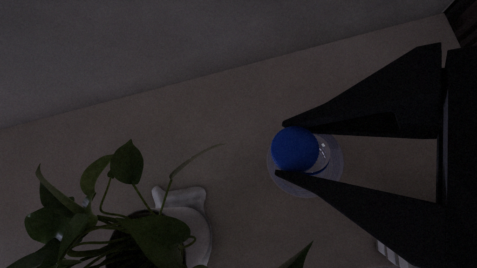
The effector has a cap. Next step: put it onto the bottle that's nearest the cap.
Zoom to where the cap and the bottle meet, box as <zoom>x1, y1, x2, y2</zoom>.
<zoom>230, 110, 350, 230</zoom>
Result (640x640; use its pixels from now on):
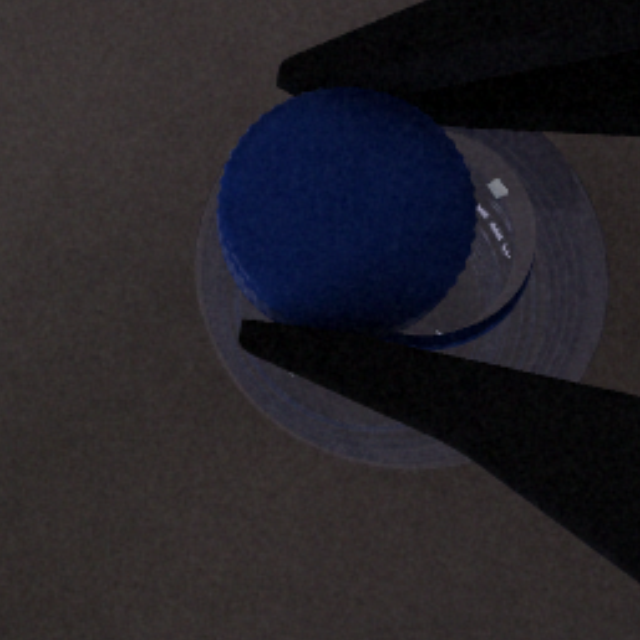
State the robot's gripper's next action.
Move the cap 10.5 mm to the right and 0.6 mm toward the bottom of the picture. Then slide it straight on.
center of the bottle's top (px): (425, 228)
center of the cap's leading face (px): (339, 221)
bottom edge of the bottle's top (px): (433, 333)
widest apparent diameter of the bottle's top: 217 px
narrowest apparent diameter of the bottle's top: 201 px
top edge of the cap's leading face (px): (332, 105)
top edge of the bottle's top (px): (418, 127)
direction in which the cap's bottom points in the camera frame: [0.21, 0.22, 0.95]
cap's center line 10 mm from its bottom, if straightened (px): (342, 210)
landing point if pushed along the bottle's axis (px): (338, 226)
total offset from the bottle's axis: 10.5 mm
